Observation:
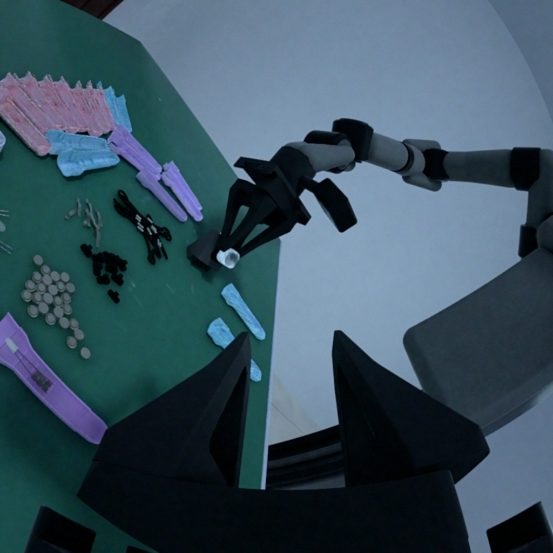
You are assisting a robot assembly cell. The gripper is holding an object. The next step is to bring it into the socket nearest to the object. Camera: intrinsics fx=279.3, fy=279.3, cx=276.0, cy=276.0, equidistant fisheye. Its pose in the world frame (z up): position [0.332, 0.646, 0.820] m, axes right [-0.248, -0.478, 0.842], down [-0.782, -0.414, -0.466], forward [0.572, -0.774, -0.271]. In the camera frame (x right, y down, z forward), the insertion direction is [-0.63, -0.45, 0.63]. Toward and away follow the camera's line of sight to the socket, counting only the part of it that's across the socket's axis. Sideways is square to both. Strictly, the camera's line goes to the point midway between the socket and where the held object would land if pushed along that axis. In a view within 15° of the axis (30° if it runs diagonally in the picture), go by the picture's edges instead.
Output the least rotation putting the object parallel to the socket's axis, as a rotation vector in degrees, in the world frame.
[0, -8, 0]
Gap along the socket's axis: 10.9 mm
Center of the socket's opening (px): [218, 254]
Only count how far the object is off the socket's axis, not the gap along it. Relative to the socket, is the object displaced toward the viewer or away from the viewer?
Toward the viewer
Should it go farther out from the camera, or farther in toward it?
Farther out from the camera, 3.4 mm.
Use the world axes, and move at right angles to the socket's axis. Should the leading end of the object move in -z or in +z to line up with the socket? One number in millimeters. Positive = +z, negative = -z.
-2.4
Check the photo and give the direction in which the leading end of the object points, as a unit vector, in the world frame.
[0.80, 0.00, -0.60]
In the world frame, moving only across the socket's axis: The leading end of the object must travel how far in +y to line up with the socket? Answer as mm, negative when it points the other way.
-3.4
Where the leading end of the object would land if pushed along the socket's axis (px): [218, 251]
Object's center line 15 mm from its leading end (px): [230, 258]
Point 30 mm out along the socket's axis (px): [231, 264]
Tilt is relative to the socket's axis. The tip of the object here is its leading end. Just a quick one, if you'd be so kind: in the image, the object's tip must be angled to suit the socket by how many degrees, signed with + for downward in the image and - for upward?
-7.6°
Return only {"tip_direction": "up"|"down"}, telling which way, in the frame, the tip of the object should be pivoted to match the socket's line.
{"tip_direction": "up"}
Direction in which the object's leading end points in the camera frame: [-0.71, -0.34, 0.62]
